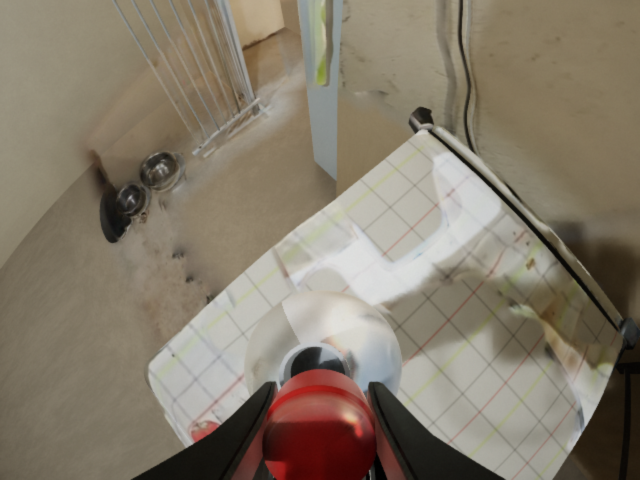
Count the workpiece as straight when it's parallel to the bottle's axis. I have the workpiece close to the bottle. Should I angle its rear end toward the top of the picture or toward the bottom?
Top

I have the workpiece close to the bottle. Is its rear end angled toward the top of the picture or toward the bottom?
Bottom

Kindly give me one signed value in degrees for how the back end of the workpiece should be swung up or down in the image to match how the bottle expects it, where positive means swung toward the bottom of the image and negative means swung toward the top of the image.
-7°

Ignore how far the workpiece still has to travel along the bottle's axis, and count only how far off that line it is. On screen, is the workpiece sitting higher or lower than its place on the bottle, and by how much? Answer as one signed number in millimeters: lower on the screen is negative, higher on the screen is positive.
-10.9 mm

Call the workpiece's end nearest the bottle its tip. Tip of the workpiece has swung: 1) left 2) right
1

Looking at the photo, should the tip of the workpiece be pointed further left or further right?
It should be pointed further right.

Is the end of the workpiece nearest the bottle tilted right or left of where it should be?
left

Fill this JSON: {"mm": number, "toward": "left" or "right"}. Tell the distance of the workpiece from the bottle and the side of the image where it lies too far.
{"mm": 2.3, "toward": "right"}

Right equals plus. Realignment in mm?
-2.3 mm

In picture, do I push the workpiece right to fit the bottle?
No
